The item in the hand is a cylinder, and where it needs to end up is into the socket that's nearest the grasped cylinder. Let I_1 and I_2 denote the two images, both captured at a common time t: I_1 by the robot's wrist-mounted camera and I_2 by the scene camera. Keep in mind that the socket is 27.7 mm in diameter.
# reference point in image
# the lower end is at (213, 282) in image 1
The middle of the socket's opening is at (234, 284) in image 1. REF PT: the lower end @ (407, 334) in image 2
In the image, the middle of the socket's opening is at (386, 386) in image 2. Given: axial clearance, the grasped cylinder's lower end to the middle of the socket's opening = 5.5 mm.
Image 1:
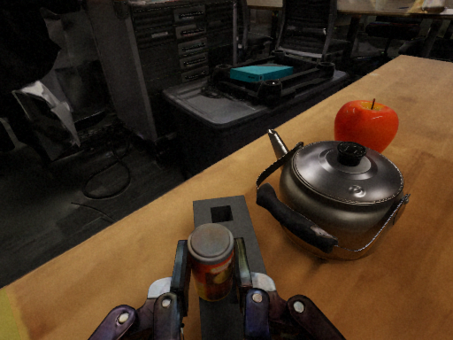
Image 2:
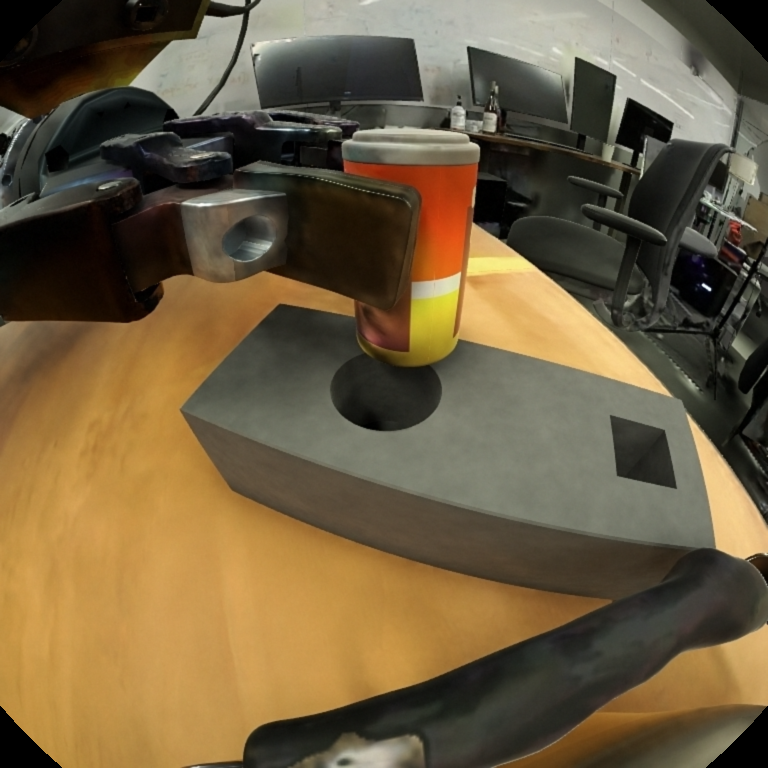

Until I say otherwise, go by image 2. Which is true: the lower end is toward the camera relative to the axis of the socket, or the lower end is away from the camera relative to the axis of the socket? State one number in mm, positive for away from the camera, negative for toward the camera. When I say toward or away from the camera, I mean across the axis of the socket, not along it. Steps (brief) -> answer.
Image 2: lower end at (407, 334), socket at (386, 386)
Image 1: lower end at (213, 282), socket at (234, 284)
Let g be the gap along the axis, d the offset away from image 2's camera, and s the offset to the right in image 2
s ≈ 4.8 mm
In image 2 it looks 13.6 mm out along the axis: 0.7 g + 0.71 d - 0.03 s = 13.6
In image 1 it looks -14.6 mm across the axis (right is positive): -0.9 d - 0.44 s = -14.6
Solving: g = 5.6 mm, d = 13.9 mm
Answer: 13.9

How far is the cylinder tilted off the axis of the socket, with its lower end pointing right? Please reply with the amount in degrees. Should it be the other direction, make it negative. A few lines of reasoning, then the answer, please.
Lower end at (407, 334)
50 mm back along its center line: (410, 135)
If it were straight, that would be at (417, 135)
The difference has a component of 6.7 px left
At about 5.14 px/mm, that's 6.7 / 5.14 = 1.3 mm
Its rear end leans asin(1.3 / 50) = 1° that way, so its lower end points right
Answer: 1
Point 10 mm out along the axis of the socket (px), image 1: (234, 277)
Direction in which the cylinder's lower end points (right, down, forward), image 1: [0.00, 0.78, 0.63]
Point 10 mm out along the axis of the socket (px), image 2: (386, 354)
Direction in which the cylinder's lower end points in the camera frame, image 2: [0.02, 0.71, 0.71]
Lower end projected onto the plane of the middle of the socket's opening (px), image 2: (406, 350)
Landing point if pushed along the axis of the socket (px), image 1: (213, 286)

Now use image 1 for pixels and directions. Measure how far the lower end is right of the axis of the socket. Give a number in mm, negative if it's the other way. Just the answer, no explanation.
-14.7

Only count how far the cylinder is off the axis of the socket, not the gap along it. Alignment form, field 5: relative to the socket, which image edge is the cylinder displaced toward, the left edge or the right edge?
Left edge
